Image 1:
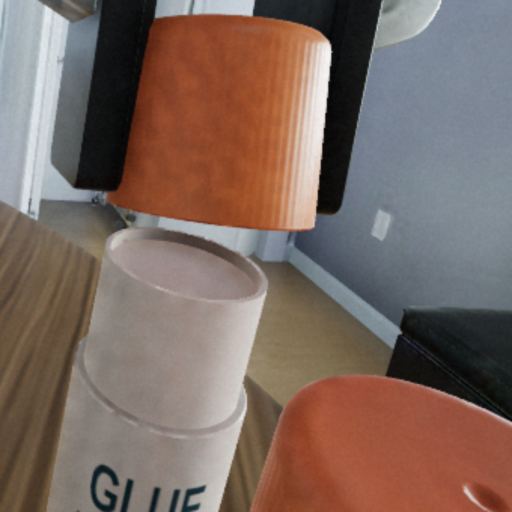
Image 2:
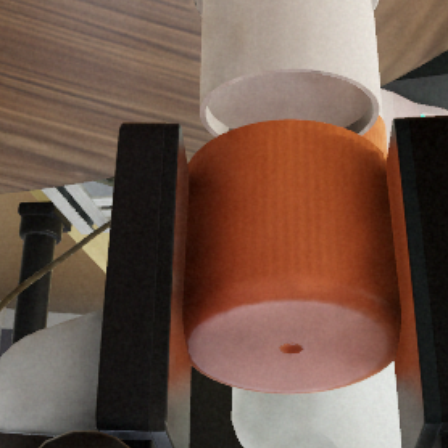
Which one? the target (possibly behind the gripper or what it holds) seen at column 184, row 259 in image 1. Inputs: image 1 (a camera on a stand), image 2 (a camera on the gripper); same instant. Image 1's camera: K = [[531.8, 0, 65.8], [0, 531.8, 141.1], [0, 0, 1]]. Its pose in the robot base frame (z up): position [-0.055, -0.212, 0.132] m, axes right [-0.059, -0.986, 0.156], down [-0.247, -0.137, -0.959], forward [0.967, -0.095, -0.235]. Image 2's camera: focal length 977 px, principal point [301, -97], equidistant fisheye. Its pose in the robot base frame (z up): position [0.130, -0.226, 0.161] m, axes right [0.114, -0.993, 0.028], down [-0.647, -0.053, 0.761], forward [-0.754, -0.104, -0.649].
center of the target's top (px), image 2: [289, 115]
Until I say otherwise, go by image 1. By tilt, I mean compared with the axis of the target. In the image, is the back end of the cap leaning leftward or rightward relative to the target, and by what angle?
Leftward, 7°
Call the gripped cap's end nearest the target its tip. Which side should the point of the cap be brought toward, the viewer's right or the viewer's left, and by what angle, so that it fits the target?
The viewer's left, 7°
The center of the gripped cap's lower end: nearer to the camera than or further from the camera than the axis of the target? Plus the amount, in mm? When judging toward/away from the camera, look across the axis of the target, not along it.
nearer, 3.1 mm
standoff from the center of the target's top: 9.0 mm
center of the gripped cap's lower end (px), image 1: [204, 211]
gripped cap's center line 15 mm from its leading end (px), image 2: [290, 282]
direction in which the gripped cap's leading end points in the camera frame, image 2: [-0.02, -0.58, 0.81]
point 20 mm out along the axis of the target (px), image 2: [293, 256]
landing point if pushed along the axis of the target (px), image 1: [191, 269]
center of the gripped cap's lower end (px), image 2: [288, 186]
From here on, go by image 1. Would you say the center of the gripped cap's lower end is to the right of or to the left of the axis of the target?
right
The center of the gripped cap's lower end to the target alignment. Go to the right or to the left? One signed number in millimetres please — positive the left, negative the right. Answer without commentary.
1.2
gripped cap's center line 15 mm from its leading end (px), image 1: [216, 104]
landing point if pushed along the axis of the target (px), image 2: [287, 126]
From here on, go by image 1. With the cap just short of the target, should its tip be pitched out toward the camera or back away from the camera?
Back away from the camera
